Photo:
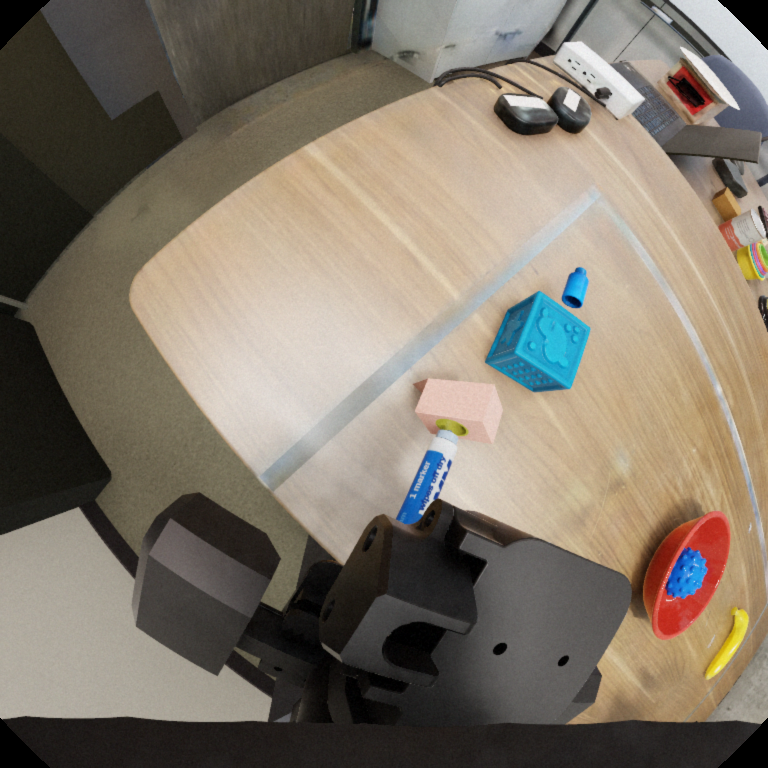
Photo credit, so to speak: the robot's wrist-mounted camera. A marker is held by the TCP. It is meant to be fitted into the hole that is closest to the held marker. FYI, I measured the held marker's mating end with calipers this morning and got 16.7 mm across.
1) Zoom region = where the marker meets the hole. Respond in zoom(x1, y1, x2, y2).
zoom(360, 370, 520, 530)
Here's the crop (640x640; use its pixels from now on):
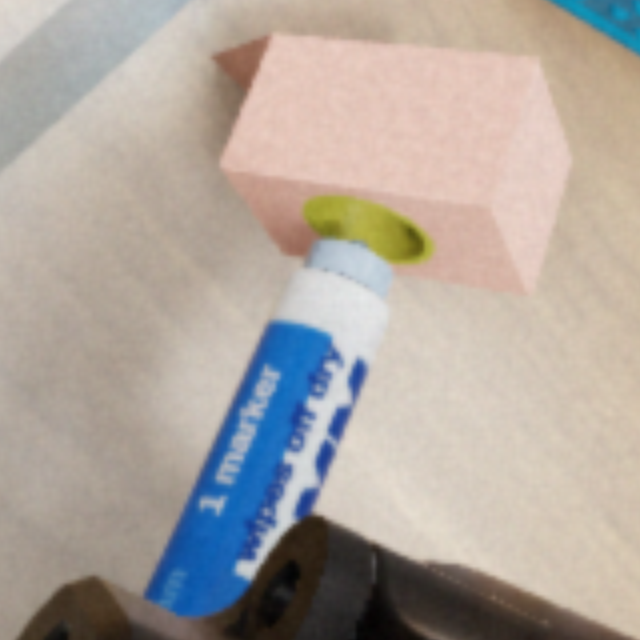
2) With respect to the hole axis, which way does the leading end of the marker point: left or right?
right
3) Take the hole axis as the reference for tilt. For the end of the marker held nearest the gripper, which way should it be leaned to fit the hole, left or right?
right
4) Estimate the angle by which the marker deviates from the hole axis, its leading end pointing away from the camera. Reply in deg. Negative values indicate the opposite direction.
0.9
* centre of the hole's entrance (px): [368, 231]
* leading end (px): [360, 240]
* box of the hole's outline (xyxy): [311, 200, 425, 260]
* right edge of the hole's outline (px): [424, 251]
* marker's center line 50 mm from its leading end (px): [232, 545]
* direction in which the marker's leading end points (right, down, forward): [0.42, -0.80, 0.43]
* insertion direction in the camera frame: [0.39, -0.82, 0.43]
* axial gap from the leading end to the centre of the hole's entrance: 2.8 mm
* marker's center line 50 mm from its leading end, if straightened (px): [241, 550]
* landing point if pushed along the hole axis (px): [366, 225]
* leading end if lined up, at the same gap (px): [362, 246]
